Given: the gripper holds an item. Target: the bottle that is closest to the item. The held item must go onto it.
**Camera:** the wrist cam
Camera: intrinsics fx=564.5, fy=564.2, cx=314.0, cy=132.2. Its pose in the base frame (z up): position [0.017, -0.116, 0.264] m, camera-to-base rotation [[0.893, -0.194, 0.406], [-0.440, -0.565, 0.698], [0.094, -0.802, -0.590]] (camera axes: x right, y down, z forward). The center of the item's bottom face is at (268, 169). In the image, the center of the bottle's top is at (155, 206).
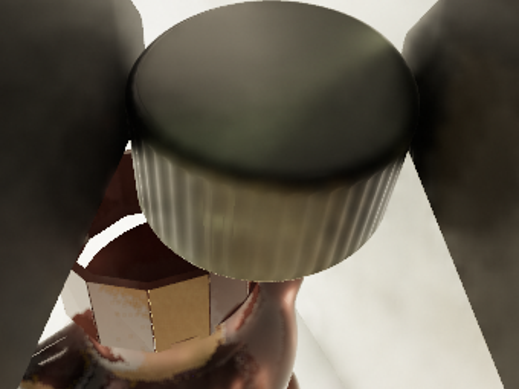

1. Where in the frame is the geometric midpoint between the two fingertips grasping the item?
(267, 55)
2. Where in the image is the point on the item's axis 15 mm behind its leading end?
(273, 99)
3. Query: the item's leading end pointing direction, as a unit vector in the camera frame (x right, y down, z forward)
[-0.11, 0.67, 0.73]
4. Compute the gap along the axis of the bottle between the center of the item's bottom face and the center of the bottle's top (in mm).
11
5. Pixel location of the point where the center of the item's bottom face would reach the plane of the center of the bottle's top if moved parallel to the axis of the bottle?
(265, 219)
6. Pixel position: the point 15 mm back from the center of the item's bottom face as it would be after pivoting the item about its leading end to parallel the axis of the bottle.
(273, 86)
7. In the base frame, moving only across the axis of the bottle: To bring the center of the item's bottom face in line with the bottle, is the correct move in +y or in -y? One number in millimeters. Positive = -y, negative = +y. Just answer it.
-9
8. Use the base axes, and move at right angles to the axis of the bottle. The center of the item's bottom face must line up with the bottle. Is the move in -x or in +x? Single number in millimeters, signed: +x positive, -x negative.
-16
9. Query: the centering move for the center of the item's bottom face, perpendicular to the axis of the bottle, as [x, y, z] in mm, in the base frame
[-15.7, 9.2, 0.0]
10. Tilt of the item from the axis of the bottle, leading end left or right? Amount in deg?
1° right
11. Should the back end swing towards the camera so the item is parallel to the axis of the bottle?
no
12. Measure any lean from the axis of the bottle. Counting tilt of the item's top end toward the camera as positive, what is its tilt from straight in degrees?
11°
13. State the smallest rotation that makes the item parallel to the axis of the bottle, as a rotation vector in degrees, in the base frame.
[-10, 4, 0]
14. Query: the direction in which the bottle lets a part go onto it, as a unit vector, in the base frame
[0.00, 0.00, -1.00]
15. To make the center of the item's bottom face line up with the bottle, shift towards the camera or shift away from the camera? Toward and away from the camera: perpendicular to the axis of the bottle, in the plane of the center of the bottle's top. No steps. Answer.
away
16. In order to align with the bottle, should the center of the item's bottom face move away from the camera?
yes
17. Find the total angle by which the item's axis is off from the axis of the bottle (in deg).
11
